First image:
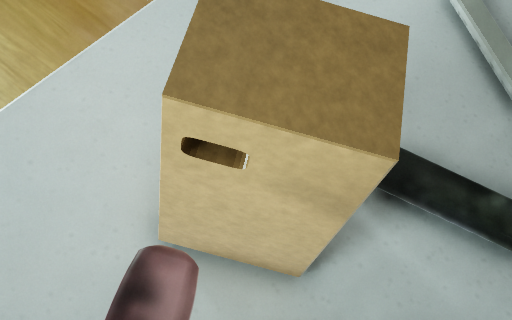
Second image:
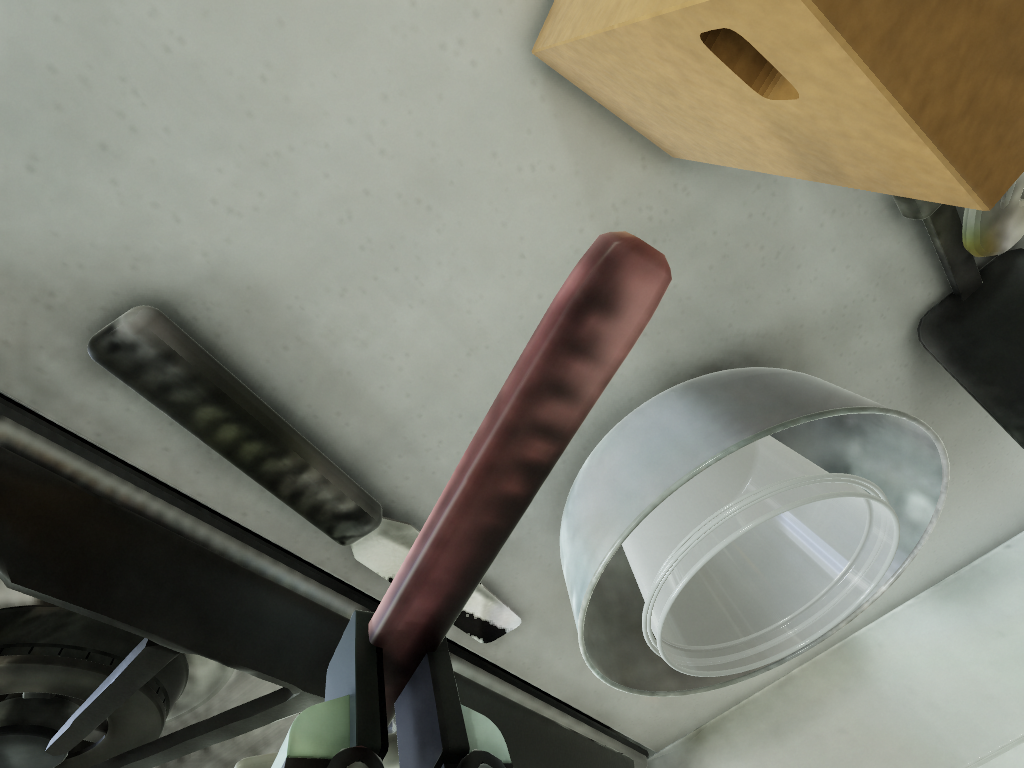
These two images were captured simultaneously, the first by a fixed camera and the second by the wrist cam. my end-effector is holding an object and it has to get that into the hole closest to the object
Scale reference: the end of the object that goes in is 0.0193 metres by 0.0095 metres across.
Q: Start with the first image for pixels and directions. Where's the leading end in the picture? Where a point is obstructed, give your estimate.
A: [171, 251]
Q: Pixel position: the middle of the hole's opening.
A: [215, 153]
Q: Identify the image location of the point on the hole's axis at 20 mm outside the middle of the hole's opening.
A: [197, 213]
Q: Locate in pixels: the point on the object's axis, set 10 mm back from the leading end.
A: [159, 288]
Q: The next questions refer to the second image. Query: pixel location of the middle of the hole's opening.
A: [749, 67]
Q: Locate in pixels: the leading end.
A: [643, 241]
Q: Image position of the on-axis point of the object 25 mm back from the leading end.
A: [576, 352]
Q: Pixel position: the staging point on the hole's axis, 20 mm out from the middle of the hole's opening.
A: [683, 175]
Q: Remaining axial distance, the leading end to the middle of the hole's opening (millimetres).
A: 34.2 mm
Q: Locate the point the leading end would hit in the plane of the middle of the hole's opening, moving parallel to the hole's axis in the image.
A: [759, 53]
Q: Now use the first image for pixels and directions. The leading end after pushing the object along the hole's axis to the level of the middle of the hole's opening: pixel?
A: [205, 141]
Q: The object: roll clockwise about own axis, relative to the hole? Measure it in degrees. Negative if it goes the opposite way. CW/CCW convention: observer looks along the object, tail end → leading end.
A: -1.4
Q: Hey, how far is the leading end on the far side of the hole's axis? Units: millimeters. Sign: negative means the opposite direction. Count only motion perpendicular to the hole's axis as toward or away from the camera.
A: -5.1
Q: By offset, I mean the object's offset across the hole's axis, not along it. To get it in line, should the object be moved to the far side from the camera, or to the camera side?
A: To the far side from the camera, 5.1 mm.
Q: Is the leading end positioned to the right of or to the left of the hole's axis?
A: left
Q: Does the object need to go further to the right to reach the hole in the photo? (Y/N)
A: Y
